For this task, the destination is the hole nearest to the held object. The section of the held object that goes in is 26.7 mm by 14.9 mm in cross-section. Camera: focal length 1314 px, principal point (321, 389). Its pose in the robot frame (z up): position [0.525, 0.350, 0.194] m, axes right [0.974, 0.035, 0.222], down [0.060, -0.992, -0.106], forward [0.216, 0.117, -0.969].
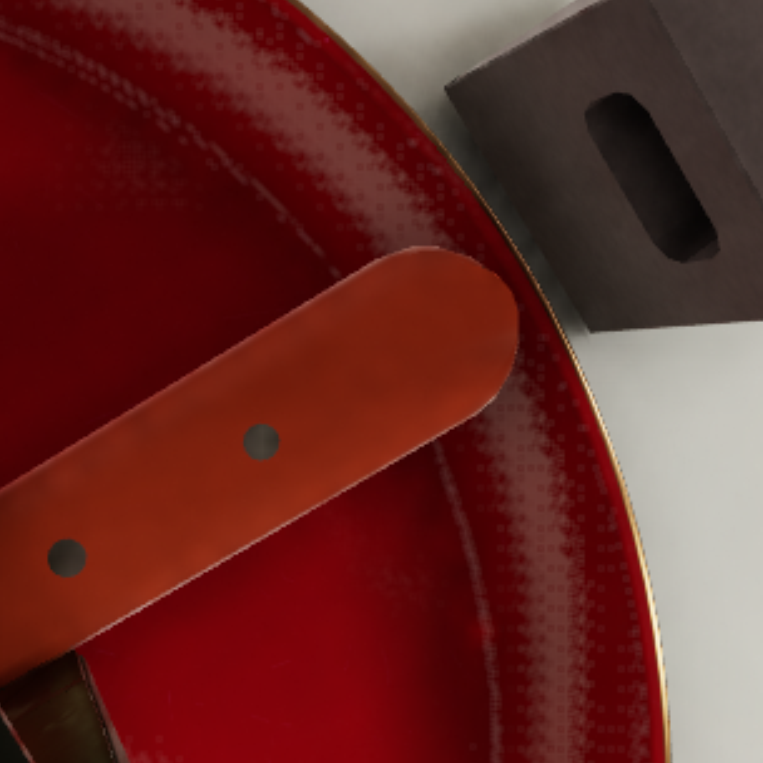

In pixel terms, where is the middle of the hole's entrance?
(650, 180)

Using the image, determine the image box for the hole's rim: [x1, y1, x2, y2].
[584, 91, 718, 263]

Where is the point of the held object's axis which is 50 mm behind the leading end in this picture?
(207, 465)

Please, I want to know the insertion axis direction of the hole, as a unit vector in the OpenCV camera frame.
[0.79, -0.56, 0.24]

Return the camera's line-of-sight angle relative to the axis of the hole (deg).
59°

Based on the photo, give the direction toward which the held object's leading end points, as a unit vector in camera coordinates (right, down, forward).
[0.84, -0.50, 0.22]

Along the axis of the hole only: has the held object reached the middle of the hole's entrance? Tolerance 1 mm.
no

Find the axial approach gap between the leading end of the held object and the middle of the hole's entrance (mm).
30.1 mm

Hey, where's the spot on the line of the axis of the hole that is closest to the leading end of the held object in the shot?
(501, 287)

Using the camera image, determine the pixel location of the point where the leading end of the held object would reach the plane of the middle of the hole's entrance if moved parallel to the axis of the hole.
(639, 191)

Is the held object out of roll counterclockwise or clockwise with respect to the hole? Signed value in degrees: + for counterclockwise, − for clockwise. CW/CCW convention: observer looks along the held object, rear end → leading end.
2

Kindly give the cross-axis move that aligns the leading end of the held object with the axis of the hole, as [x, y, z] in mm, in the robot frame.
[-0.4, 0.5, 4.5]

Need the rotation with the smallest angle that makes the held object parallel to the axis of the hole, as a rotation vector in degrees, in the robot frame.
[-1, 1, 5]

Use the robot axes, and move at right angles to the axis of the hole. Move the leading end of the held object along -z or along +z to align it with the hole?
+z

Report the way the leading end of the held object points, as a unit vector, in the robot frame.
[0.84, 0.55, 0.03]

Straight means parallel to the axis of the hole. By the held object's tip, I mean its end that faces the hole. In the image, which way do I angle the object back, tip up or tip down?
Tip up

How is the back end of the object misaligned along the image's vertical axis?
Tilted up

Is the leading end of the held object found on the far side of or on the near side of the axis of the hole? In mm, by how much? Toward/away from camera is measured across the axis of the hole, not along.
far side, 4.6 mm
